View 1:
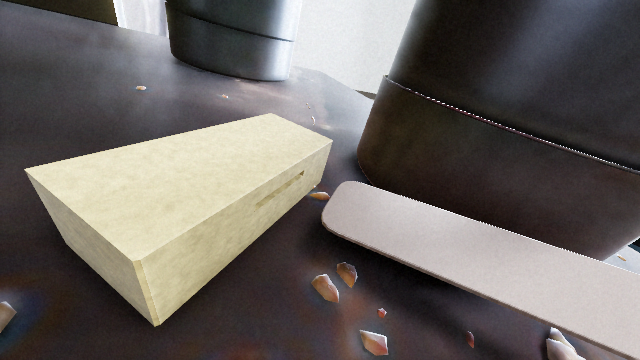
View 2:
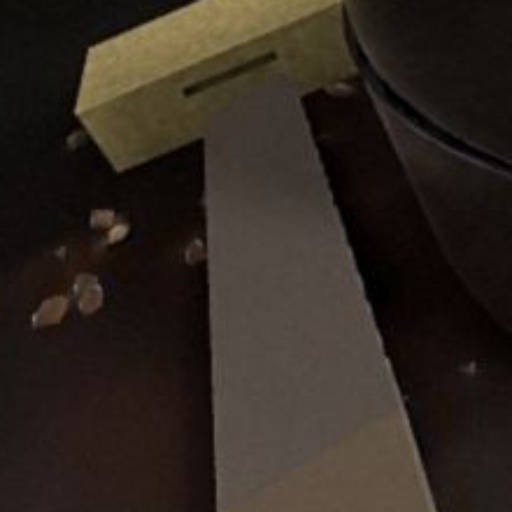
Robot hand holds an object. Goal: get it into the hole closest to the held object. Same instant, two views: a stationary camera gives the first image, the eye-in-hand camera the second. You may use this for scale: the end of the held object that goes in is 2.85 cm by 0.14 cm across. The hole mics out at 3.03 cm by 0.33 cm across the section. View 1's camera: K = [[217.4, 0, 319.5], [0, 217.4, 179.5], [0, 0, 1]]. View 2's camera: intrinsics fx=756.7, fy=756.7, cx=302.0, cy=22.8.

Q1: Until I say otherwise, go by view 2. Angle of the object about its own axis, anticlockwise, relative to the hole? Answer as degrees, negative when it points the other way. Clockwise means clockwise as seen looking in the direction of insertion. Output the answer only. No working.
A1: 8

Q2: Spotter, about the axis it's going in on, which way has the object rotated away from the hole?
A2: Counterclockwise

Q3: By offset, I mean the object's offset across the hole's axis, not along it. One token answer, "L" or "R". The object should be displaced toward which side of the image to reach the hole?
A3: L

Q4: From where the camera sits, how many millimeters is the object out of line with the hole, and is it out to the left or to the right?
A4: 4.0 mm, to the right

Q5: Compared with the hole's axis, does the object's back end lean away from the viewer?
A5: no

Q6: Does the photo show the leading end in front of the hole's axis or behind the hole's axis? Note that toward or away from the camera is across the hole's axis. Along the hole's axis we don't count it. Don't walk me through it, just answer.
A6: in front

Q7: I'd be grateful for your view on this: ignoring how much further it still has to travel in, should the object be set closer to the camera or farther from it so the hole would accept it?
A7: farther
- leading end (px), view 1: [330, 197]
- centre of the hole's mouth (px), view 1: [283, 187]
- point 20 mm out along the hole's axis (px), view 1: [330, 213]
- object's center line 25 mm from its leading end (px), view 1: [400, 223]
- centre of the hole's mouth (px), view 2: [230, 74]
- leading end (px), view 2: [246, 93]
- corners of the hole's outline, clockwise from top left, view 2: [181, 89], [274, 50], [278, 58], [186, 97]
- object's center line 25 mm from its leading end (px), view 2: [254, 138]
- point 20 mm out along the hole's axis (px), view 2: [233, 112]
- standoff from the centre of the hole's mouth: 17.2 mm
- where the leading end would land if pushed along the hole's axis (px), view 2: [242, 61]
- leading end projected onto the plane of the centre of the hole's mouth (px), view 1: [291, 177]

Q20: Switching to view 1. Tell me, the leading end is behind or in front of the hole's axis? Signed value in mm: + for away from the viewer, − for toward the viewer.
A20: 2.6

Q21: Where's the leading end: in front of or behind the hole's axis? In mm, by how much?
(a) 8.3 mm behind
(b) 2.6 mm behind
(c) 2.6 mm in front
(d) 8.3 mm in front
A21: b

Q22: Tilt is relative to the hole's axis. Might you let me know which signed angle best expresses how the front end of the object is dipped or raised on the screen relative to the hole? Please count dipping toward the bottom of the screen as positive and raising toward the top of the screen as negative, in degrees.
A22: +7°

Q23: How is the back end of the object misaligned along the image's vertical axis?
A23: Tilted up
